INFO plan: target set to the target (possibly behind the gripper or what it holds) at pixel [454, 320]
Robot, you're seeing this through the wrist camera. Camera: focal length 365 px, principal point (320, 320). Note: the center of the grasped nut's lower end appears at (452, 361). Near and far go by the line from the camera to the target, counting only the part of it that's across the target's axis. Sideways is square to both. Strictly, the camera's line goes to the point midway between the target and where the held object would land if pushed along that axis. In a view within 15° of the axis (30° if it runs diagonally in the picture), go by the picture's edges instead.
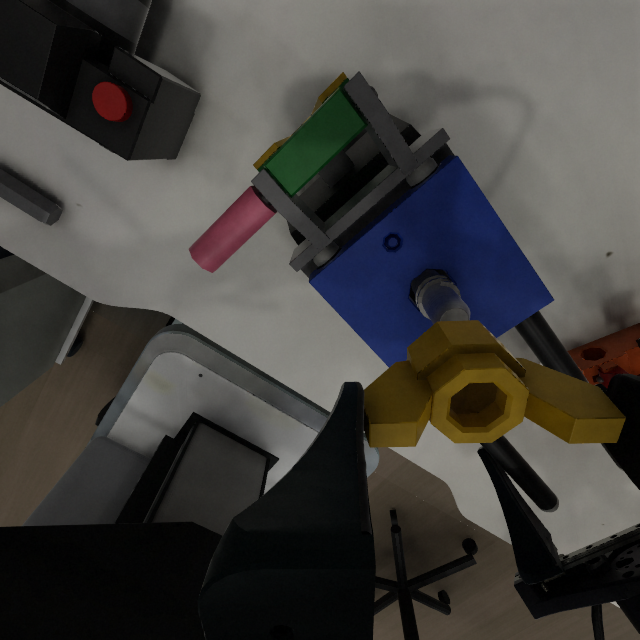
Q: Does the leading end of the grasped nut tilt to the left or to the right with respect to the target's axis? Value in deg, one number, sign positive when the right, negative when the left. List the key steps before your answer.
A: Leading end at (452, 361)
30 mm back along its center line: (482, 414)
If it were straight, that would be at (483, 415)
The difference has a component of 0.4 px to the left
At about 3.5 px/mm, that's 0.4 / 3.5 = 0.1 mm
Its rear end leans asin(0.1 / 30) = 0° that way
=> 0
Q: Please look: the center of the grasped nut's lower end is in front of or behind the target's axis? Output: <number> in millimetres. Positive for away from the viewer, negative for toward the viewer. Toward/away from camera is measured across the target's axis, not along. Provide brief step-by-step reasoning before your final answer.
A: Leading end at (452, 361), target at (454, 320)
Gap along the axis ≈ 22.6 mm
Pushed straight on, it lands at (436, 334)
Its miss has a component of 2.2 px away from the viewer
Scale that way ≈ 2.07 px/mm
Offset = 2.2 / 2.07 = 1.1 mm
=> 1.1
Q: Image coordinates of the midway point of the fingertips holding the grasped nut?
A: (473, 401)
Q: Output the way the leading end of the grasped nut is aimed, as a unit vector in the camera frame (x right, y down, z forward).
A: [0.03, -0.41, 0.91]
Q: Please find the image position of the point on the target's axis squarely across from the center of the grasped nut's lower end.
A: (473, 347)
